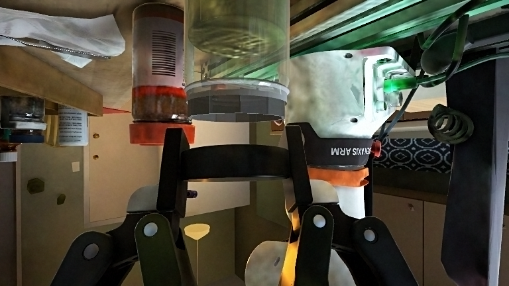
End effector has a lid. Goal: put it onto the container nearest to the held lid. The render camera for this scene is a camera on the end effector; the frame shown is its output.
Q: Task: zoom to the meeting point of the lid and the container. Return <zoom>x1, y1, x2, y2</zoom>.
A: <zoom>180, 60, 340, 220</zoom>
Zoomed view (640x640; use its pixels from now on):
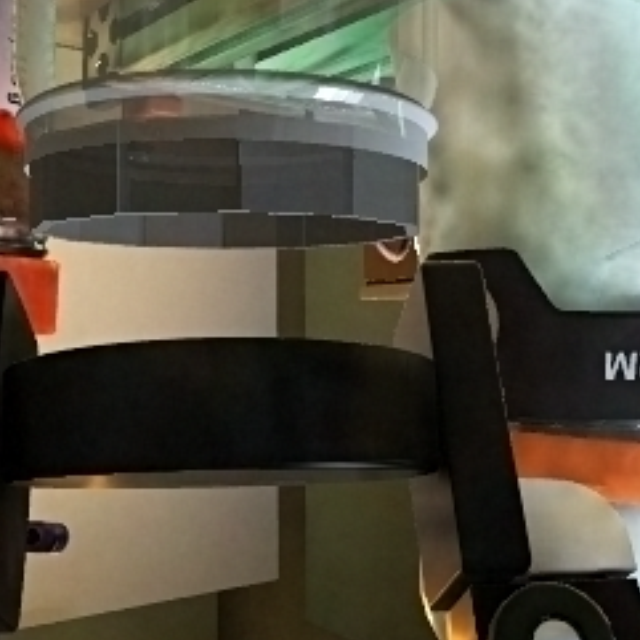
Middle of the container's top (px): [227, 233]
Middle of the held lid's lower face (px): [224, 374]
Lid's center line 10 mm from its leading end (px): [225, 458]
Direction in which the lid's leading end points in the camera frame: [-0.03, -0.98, 0.18]
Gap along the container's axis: 16.4 mm
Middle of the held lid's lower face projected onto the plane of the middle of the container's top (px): [223, 237]
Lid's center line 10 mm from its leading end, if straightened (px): [224, 458]
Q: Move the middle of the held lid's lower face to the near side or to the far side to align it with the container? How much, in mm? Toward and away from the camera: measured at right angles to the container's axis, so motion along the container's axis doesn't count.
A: Unclear from this view: somewhere between 8.0 mm to the near side and 6.0 mm to the far side. A closer look or another angle would help.
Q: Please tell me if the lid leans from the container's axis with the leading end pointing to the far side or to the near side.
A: Far side
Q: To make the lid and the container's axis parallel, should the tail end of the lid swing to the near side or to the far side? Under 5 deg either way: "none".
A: Far side
